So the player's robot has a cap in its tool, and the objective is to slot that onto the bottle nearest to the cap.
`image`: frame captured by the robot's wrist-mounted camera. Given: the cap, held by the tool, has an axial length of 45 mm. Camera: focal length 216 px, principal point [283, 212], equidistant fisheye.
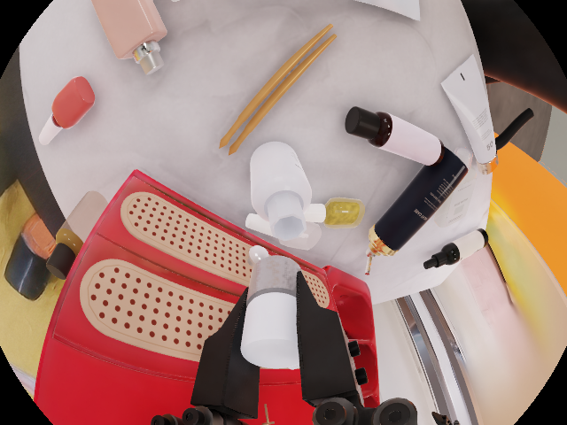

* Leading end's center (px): [276, 274]
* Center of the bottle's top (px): [288, 228]
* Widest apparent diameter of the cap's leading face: 51 px
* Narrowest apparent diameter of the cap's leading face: 38 px
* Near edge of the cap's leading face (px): [273, 254]
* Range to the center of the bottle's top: 11.5 cm
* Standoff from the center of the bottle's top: 22.4 mm
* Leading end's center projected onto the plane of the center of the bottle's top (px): [272, 241]
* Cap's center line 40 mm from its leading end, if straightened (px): [289, 354]
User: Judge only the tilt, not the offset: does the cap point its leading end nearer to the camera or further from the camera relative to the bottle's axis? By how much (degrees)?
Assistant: Further, 17°
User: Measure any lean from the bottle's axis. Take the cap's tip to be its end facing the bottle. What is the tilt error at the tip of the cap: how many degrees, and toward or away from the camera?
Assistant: 17° away from the camera
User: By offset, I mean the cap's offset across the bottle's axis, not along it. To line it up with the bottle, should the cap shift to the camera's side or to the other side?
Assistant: the camera's side
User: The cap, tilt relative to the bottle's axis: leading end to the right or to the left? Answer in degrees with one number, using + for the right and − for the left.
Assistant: +5
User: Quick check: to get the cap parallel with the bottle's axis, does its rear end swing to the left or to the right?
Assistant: Right
